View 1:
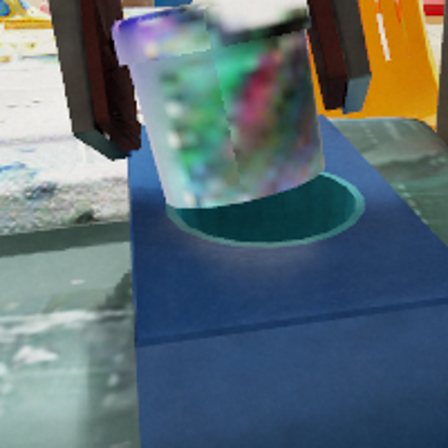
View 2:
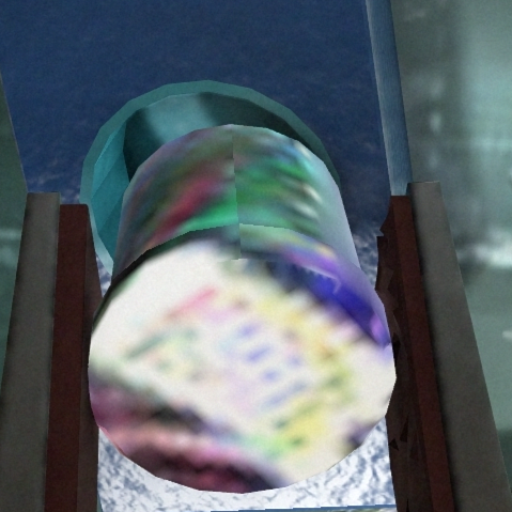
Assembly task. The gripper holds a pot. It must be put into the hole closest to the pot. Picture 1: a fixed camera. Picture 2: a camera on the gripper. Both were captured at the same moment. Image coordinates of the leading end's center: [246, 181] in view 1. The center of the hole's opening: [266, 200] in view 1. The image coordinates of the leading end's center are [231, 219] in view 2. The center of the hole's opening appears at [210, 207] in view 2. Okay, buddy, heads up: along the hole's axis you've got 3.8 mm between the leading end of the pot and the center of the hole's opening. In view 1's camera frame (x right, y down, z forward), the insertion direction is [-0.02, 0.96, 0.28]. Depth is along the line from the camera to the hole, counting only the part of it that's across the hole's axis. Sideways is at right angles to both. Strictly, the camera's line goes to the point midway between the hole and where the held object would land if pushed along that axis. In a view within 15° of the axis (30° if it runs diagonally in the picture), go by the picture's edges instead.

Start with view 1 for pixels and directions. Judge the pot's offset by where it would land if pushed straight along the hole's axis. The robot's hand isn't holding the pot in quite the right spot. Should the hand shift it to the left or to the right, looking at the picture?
It should shift it to the right.

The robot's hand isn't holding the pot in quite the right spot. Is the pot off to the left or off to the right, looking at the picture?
It's off to the left.

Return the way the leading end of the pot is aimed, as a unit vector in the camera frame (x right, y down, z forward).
[0.19, 0.97, 0.12]

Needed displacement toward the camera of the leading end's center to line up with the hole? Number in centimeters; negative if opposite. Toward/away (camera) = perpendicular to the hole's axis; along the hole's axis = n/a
-0.04

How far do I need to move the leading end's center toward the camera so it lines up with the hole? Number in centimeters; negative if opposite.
-0.04

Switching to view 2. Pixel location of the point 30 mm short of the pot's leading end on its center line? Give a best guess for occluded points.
[241, 383]

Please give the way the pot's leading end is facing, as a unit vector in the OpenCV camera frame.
[-0.05, -0.51, 0.86]

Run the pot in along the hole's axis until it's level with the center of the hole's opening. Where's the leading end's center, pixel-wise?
[236, 207]

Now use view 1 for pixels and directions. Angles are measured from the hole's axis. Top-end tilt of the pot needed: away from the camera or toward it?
The top end needs tilting 10° toward the camera.

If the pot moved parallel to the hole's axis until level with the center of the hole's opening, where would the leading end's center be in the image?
[246, 201]

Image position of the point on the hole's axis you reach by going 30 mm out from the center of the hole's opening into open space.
[266, 32]

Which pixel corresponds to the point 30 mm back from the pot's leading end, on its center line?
[210, 10]

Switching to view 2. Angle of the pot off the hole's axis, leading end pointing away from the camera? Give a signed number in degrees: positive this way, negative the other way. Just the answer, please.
-6

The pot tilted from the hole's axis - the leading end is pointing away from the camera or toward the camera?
Toward

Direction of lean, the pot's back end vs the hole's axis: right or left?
Right

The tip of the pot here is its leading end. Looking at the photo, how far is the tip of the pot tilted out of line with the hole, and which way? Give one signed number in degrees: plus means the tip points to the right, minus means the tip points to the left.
-14°
